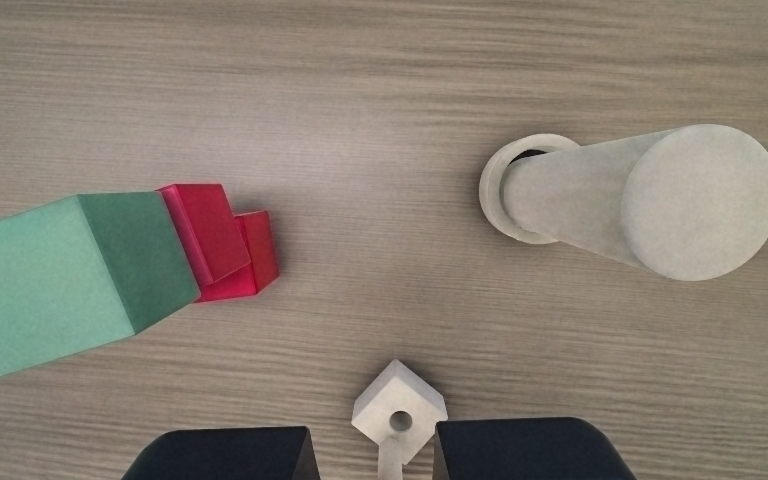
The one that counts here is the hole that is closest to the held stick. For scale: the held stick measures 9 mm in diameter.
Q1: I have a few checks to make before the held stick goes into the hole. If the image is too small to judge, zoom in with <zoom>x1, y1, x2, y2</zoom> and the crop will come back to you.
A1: <zoom>340, 380, 440, 480</zoom>
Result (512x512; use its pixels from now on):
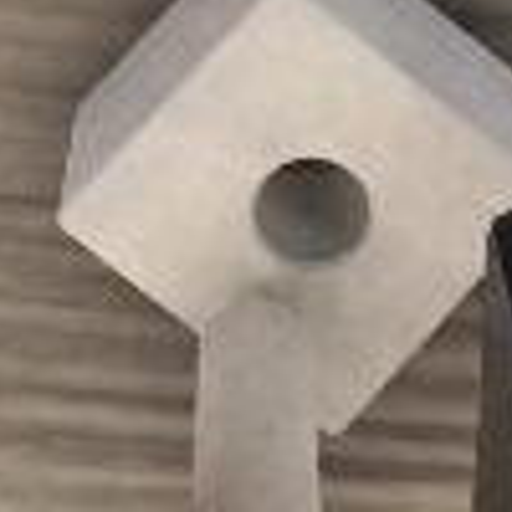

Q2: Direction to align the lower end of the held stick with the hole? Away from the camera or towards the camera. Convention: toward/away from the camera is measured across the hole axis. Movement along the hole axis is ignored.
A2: Towards

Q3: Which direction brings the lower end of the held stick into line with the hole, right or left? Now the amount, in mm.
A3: 4.7 mm right

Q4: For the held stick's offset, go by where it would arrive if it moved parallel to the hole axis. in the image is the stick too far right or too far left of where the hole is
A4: too far left

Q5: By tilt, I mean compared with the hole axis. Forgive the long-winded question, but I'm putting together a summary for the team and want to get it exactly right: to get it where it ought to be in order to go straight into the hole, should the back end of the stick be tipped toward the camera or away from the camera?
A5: Away
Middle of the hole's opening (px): (312, 216)
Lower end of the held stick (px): (255, 348)
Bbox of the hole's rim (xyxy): [254, 161, 370, 269]
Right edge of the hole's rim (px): (371, 216)
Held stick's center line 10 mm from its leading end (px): (256, 432)
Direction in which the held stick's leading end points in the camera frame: [0.01, -0.10, 0.99]

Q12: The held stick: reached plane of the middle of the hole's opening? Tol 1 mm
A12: No
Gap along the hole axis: 3.2 mm
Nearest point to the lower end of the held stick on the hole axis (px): (312, 241)
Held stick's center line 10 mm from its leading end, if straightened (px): (254, 438)
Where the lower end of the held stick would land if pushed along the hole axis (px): (255, 321)
